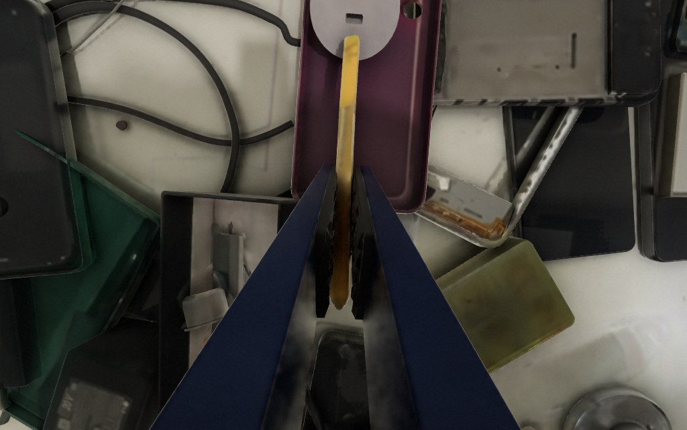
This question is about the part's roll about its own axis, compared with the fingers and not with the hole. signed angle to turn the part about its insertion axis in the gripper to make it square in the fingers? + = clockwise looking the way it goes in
+17°

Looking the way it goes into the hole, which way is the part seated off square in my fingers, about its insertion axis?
Counterclockwise

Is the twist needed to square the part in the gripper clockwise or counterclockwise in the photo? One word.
clockwise

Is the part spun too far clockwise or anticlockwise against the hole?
anticlockwise

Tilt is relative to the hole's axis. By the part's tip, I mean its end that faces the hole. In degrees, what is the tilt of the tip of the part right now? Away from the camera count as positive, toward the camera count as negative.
-2°

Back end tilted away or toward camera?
away

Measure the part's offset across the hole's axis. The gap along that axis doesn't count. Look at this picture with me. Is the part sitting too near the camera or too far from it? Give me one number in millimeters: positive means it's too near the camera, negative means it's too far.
-4 mm

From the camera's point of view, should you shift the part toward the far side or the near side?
The near side
